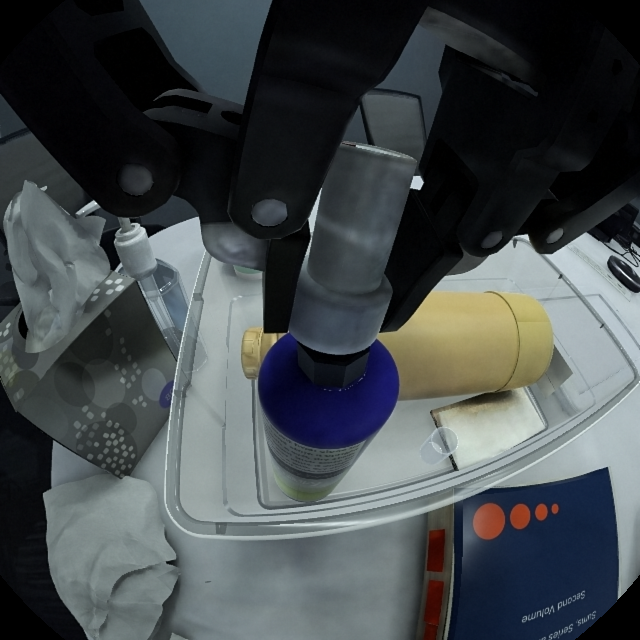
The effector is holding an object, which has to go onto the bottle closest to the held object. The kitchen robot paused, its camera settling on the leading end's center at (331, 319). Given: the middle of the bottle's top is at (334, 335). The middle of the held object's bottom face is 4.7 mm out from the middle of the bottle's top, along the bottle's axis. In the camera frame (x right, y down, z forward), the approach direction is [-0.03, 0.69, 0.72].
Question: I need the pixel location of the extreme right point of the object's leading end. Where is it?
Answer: (378, 327)

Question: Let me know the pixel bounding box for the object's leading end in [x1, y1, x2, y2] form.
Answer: [283, 291, 378, 355]

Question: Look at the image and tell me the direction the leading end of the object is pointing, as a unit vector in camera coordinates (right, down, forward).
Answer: [-0.14, 0.75, 0.65]

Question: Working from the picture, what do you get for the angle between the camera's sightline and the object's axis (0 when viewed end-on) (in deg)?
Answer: 50

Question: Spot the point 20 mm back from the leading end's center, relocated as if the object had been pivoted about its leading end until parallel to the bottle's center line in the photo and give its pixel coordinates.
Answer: (336, 261)

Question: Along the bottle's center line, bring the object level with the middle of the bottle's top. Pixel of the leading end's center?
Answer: (331, 330)

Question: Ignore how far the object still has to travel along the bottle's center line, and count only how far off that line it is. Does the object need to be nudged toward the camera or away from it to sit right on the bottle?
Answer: Toward it

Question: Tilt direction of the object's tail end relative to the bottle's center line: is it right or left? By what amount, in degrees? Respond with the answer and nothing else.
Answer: 6° right

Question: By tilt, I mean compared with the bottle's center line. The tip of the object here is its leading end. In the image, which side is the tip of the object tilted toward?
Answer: Left

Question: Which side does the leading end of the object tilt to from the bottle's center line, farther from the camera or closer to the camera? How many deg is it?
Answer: 6° closer

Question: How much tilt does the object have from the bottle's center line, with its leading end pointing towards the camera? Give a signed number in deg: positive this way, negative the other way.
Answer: 6

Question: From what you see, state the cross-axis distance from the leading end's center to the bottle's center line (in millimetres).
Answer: 2.3
